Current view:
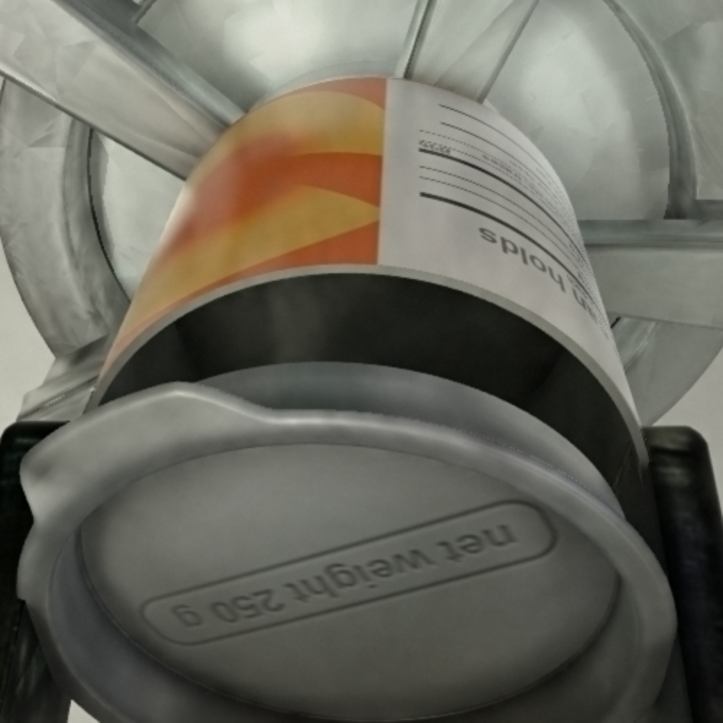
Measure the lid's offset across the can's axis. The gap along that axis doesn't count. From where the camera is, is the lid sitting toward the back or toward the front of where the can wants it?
back
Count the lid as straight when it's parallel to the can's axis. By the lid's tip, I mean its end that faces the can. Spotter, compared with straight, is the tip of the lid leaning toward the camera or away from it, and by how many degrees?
Toward the camera, 8°
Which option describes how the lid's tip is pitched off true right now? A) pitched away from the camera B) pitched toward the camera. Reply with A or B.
B
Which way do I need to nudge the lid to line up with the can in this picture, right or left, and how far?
Right, 1.1 mm
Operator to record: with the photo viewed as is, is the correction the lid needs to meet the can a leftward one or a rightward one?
Rightward
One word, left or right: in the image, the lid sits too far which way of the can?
left
